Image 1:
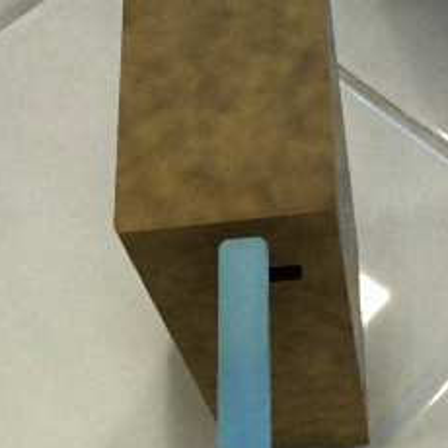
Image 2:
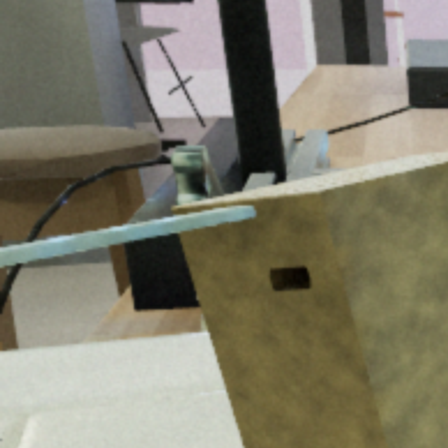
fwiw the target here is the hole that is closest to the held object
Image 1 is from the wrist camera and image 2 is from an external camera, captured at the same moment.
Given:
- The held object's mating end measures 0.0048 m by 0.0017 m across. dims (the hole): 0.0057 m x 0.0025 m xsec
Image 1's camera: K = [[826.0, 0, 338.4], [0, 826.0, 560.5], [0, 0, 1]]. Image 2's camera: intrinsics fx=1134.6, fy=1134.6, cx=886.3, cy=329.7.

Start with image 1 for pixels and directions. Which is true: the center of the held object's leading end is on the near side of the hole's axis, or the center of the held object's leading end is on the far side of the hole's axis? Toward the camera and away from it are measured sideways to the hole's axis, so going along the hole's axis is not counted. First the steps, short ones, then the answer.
Image 1: leading end at (243, 242), hole at (276, 274)
Image 2: leading end at (241, 211), hole at (290, 279)
Let g be the gap along the axis, d the offset away from image 1's camera, and s the offset to the right in image 1
s ≈ -3.3 mm
In image 1 it looks -3.0 mm out along the axis: 0.8 g + 0.59 d + 0.01 s = -3.0
In image 2 it looks -8.1 mm across the axis (down is positive): 0.94 d + 0.33 s = -8.1
Solving: g = 1.8 mm, d = -7.5 mm
Final answer: Near side

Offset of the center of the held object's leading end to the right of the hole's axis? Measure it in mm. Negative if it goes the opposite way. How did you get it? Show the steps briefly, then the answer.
Leading end at (243, 242), hole at (276, 274)
Gap along the axis ≈ 1.9 mm
Pushed straight in, it lands at (243, 226)
Its miss has a component of 32.0 px left
Scale that way ≈ 9.79 px/mm
Offset = 32.0 / 9.79 = 3.3 mm
Final answer: -3.3

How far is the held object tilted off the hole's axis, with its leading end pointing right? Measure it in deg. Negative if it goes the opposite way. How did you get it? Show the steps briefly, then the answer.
Leading end at (243, 242)
20 mm back along its center line: (243, 427)
If it were straight, that would be at (245, 428)
The difference has a component of 2.1 px left
At about 11.16 px/mm, that's 2.1 / 11.16 = 0.2 mm
Its back end leans asin(0.2 / 20) = 1° that way, so its leading end points right
Final answer: 1

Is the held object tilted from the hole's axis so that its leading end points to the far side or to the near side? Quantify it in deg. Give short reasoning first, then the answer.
If it were straight, the held object would be seen about 52° from end-on
It's seen about 51° from end-on
Its back end leans 52 - 51 = 1° to the near side, so its leading end points to the far side
Final answer: 1 deg to the far side
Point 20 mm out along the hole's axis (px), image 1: (280, 444)
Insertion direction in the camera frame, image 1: [-0.05, -0.95, 0.30]
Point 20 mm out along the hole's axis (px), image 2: (116, 332)
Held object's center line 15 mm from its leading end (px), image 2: (105, 241)
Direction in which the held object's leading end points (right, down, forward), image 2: [0.34, -0.28, 0.90]
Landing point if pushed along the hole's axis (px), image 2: (256, 208)

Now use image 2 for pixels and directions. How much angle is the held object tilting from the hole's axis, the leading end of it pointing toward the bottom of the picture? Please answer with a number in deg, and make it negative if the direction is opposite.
1

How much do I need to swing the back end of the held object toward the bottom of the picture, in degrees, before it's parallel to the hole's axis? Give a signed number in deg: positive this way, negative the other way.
1
